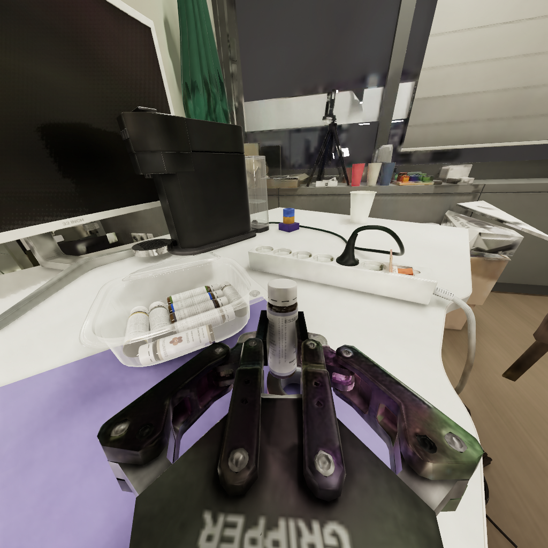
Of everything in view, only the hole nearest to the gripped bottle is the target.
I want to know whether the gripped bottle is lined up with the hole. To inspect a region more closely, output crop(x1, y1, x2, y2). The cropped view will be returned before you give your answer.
crop(200, 280, 390, 470)
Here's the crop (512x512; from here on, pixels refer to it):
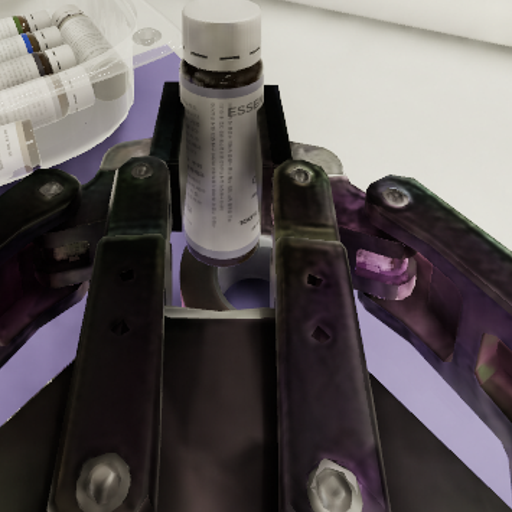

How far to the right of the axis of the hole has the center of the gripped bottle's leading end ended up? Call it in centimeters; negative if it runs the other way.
-1.18

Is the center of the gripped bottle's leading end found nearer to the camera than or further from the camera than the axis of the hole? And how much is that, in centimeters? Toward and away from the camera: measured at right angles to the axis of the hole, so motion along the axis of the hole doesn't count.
further, 0.03 cm

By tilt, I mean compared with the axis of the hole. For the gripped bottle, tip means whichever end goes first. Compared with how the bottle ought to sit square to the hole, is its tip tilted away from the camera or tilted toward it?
Toward it

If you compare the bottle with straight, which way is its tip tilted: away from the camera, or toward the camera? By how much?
Toward the camera, 11 degrees
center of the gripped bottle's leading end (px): x=222, y=238
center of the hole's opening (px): x=258, y=273
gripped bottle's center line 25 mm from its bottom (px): x=221, y=171
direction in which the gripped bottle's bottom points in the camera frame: [0.02, 0.95, 0.30]
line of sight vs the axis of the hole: 32°
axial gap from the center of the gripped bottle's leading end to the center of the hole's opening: 1.58 cm
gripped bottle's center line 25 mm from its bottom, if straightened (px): x=221, y=183
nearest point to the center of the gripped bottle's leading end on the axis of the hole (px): x=260, y=241
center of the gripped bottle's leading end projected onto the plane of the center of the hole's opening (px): x=222, y=270
